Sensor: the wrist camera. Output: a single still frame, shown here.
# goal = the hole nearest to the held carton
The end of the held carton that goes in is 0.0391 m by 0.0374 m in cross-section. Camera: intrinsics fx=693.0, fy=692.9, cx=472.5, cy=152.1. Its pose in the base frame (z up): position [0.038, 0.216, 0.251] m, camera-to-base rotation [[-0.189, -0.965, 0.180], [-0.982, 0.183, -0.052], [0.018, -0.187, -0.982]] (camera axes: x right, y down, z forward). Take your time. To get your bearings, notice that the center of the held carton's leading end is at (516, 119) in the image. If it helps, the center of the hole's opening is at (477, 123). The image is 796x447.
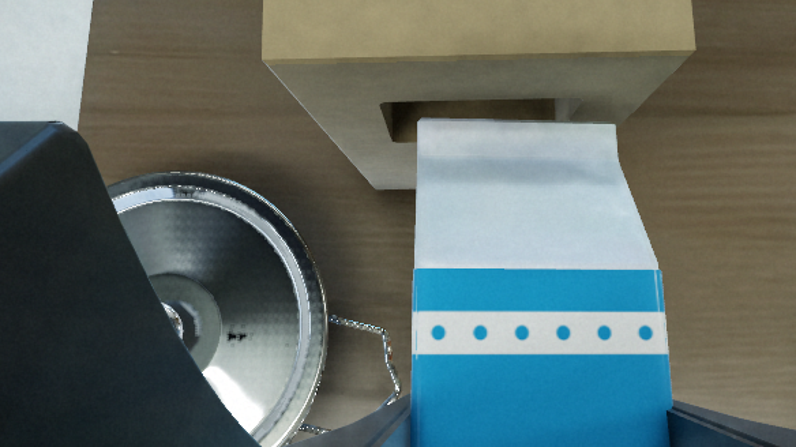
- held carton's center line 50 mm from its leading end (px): (525, 394)
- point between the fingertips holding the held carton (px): (519, 412)
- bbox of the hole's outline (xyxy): [374, 97, 584, 142]
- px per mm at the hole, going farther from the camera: 1.0
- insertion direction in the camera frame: [-0.03, -0.98, 0.19]
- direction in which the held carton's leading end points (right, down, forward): [-0.01, -0.96, 0.26]
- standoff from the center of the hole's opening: 3.8 mm
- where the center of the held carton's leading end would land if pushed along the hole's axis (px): (515, 100)
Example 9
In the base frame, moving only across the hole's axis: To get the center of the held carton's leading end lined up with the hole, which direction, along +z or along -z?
-z
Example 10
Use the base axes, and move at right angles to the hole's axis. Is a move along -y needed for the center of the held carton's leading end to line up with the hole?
no
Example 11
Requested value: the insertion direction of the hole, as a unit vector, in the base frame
[0.99, -0.16, 0.00]
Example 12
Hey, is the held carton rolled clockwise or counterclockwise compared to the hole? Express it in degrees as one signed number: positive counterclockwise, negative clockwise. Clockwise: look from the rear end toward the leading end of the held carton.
-2.6
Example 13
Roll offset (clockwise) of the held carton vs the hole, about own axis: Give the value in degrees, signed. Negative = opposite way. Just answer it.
2.6
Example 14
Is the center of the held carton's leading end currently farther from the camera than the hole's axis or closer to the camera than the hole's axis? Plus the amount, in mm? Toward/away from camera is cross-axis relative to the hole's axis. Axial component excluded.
closer, 17.8 mm
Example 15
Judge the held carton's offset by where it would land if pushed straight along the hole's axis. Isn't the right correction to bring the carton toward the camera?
No
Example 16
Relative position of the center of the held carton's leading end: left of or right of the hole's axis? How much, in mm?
right, 8.1 mm
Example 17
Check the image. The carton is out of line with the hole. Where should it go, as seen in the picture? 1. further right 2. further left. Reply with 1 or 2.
2
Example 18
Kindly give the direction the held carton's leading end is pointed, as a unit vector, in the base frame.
[0.98, -0.18, -0.08]
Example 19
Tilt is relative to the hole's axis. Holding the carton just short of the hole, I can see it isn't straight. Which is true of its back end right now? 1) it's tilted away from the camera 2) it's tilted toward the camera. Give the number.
2
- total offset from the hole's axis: 19.6 mm
